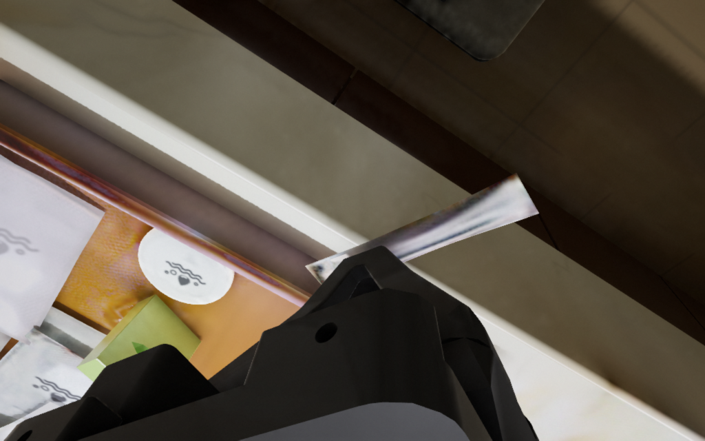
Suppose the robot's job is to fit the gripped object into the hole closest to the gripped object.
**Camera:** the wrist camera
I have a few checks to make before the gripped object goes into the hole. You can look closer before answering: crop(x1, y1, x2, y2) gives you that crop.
crop(120, 1, 560, 441)
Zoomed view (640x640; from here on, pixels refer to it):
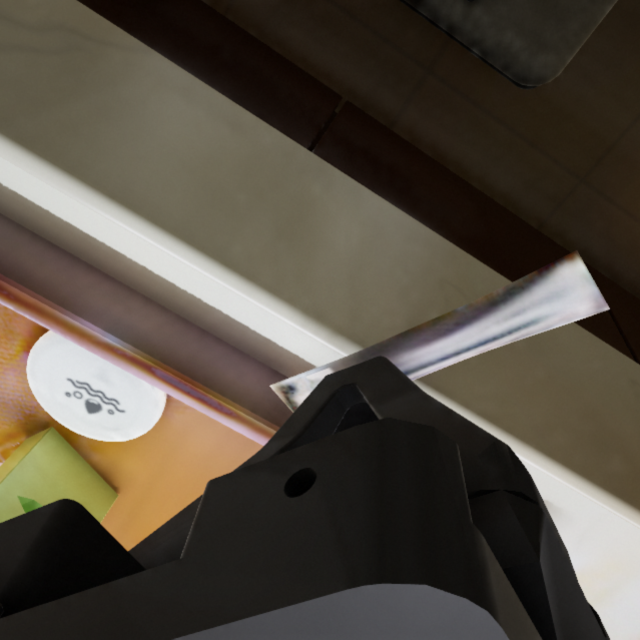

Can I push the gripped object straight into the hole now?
No. Shift the gripped object 1 mm toward the bottom of the picture and 5 mm toward the viewer. Then slide it straight in.

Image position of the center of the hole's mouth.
(38, 513)

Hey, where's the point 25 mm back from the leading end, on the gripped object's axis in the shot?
(369, 373)

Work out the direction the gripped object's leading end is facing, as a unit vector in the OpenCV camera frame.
[-0.85, 0.39, 0.35]

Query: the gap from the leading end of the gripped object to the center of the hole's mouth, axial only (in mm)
95 mm

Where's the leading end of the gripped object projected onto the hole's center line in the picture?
(278, 415)

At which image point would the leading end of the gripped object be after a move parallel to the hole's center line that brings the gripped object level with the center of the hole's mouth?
(52, 505)
